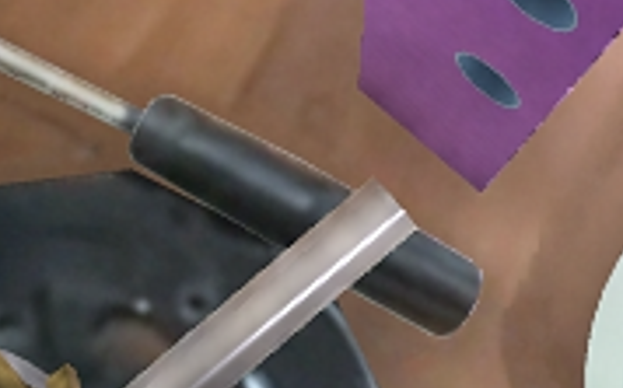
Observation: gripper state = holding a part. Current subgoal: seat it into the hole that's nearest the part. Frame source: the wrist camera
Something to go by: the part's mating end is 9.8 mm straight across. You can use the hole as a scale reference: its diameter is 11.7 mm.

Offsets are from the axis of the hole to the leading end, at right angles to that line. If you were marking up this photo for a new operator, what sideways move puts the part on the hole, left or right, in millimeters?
Left, 2 mm
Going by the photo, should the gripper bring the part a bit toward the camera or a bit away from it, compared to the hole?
A bit away from the camera, 5 mm.
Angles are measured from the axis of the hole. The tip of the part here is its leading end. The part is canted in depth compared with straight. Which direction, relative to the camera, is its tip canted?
Toward the camera
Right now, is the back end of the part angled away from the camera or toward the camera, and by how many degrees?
Away from the camera, 8 degrees
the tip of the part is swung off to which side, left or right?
right
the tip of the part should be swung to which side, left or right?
left
